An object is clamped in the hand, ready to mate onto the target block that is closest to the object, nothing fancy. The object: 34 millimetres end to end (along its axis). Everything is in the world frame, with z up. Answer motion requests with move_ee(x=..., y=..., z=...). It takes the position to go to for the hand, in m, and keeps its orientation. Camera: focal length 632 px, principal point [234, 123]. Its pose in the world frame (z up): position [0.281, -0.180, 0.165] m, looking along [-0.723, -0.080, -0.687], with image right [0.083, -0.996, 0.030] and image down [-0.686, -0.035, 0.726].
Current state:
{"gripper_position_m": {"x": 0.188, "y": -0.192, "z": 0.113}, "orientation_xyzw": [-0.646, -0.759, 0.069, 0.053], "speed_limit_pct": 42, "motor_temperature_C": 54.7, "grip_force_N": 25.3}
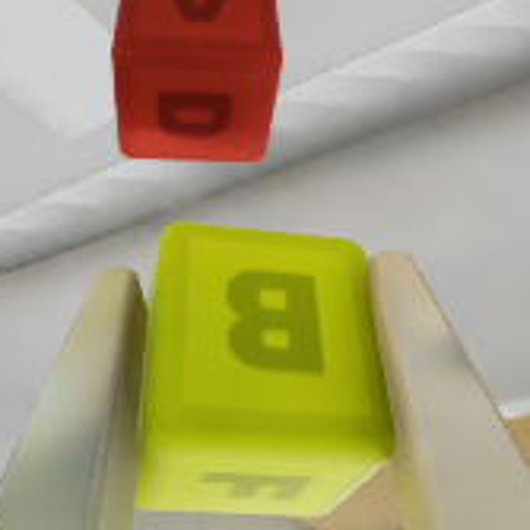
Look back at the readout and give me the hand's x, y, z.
{"x": 0.188, "y": -0.192, "z": 0.113}
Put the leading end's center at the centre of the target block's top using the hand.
move_ee(x=0.194, y=-0.182, z=0.078)
